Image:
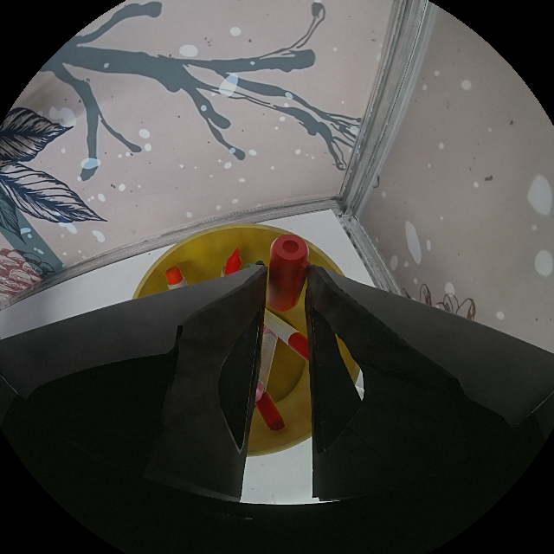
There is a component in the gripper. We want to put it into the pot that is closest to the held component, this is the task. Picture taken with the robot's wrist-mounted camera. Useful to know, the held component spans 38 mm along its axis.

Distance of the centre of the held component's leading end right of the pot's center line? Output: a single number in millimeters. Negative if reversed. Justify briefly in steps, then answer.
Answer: Bottom at (281,298), pot at (238,324)
Gap along the axis ≈ 2.2 mm
Pushed straight in, it lands at (281,300)
Its miss has a component of 44.5 px right
Scale that way ≈ 2.19 px/mm
Offset = 44.5 / 2.19 = 20.3 mm
Answer: 20.3

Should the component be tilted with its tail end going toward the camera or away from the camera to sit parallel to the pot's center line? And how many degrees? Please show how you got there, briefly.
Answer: Bottom at (281,298)
30 mm back along its center line: (288,261)
If it were straight, that would be at (289,264)
The difference has a component of 3.6 px away from the camera
At about 2.52 px/mm, that's 3.6 / 2.52 = 1.4 mm
Its tail end leans asin(1.4 / 30) = 3° that way, so its bottom points toward the camera
Answer: toward, 3°

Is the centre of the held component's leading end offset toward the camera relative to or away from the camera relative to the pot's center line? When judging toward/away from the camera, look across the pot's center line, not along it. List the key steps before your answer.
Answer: Bottom at (281,298), pot at (238,324)
Gap along the axis ≈ 2.2 mm
Pushed straight in, it lands at (281,300)
Its miss has a component of 23.3 px away from the camera
Scale that way ≈ 2.07 px/mm
Offset = 23.3 / 2.07 = 11.3 mm
Answer: away

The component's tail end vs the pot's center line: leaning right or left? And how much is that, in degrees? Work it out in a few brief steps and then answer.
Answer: Bottom at (281,298)
30 mm back along its center line: (288,261)
If it were straight, that would be at (289,264)
The difference has a component of 0.5 px left
At about 2.92 px/mm, that's 0.5 / 2.92 = 0.2 mm
Its tail end leans asin(0.2 / 30) = 0° that way
Answer: 0°

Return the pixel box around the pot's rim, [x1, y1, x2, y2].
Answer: [128, 226, 359, 451]

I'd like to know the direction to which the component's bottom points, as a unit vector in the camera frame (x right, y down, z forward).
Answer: [-0.05, 0.51, 0.86]

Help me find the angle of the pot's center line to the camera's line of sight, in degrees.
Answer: 17°
